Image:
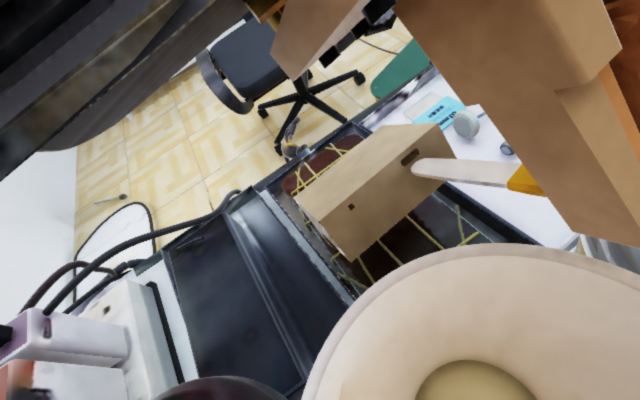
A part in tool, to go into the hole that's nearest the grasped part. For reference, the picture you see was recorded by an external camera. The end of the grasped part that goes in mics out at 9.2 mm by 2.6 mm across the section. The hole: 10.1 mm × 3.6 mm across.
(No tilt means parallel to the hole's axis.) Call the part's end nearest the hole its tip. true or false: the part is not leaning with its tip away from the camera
false
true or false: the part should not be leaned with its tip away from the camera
true
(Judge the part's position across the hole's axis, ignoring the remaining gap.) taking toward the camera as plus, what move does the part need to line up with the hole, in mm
-0.8 mm
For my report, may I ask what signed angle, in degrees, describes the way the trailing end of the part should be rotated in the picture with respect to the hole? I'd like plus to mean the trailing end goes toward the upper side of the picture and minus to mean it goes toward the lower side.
-3°
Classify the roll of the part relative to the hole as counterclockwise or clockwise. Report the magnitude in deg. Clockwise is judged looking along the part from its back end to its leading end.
9° counterclockwise
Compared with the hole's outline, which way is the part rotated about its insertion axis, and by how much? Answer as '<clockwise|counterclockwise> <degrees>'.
counterclockwise 9
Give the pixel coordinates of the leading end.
x=414, y=166
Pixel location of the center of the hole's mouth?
x=410, y=157
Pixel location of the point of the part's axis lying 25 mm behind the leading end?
x=453, y=169
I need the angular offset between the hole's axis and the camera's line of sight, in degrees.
33
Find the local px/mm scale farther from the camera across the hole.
2.0
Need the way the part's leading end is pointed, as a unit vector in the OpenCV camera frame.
[-0.26, -0.15, 0.95]
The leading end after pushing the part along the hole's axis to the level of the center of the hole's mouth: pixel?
x=407, y=165
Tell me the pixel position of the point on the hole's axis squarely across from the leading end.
x=417, y=158
